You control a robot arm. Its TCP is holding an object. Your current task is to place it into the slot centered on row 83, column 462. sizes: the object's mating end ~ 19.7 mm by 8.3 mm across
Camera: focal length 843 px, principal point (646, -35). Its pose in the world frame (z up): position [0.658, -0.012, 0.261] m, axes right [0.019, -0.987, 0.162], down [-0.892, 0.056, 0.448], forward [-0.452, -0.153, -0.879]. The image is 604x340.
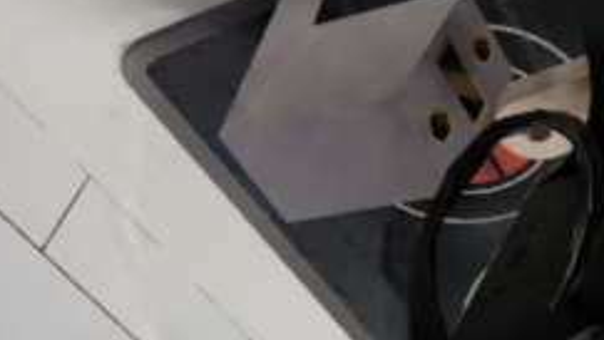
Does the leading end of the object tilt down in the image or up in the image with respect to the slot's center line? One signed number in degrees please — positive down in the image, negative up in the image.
9

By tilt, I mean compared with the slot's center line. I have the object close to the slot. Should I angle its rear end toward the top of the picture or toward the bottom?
Bottom

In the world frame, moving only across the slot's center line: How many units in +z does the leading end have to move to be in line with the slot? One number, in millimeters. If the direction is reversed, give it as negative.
-13
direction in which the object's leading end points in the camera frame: [-0.88, 0.38, 0.28]

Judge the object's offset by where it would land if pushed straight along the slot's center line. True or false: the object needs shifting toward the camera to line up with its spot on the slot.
False

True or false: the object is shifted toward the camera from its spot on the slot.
True
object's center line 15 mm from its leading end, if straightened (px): (558, 120)

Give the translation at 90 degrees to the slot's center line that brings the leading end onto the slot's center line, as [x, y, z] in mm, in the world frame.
[7.8, -1.6, -13.1]

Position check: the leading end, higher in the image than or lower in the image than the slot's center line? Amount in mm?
lower, 14 mm
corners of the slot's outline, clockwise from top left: (449, 41), (485, 102), (474, 124), (436, 63)

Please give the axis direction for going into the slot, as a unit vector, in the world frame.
[-0.37, 0.87, -0.33]

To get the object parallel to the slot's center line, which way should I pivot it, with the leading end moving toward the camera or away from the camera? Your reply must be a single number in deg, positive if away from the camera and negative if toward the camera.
1

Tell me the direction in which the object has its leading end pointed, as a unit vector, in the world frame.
[-0.48, 0.85, -0.22]
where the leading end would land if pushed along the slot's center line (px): (456, 140)
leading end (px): (503, 131)
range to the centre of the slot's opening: 22.2 cm
